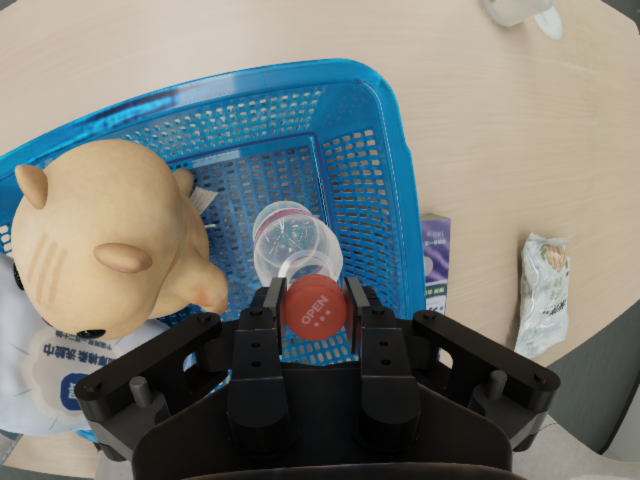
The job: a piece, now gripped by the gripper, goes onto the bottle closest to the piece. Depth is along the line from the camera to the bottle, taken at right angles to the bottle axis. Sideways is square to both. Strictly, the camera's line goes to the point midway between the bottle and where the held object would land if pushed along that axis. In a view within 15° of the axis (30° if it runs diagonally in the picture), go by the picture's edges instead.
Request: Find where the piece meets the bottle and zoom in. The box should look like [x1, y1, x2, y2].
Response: [250, 210, 390, 350]
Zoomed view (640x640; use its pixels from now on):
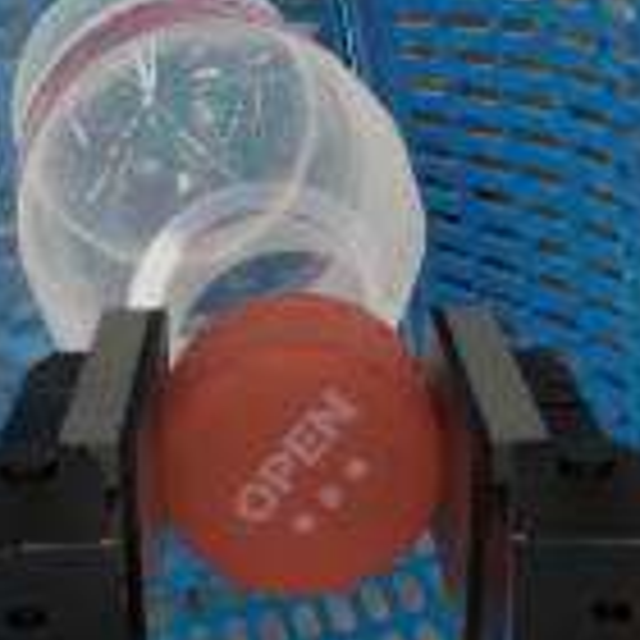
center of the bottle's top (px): (265, 317)
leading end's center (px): (297, 420)
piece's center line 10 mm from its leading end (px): (299, 459)
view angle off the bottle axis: 21°
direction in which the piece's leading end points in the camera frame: [-0.03, -0.20, 0.98]
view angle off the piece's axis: 23°
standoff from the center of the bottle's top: 18.2 mm
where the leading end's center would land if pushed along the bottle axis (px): (268, 360)
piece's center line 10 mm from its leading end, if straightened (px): (315, 459)
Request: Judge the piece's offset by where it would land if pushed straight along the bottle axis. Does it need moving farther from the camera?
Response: No.
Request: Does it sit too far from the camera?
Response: Yes.
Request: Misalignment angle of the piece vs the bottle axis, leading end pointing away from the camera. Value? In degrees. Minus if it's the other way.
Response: 5
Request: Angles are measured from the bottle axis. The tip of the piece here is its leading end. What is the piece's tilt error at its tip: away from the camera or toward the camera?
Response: The tip is off by 5° away from the camera.
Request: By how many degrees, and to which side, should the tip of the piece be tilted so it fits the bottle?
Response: 8° to the left
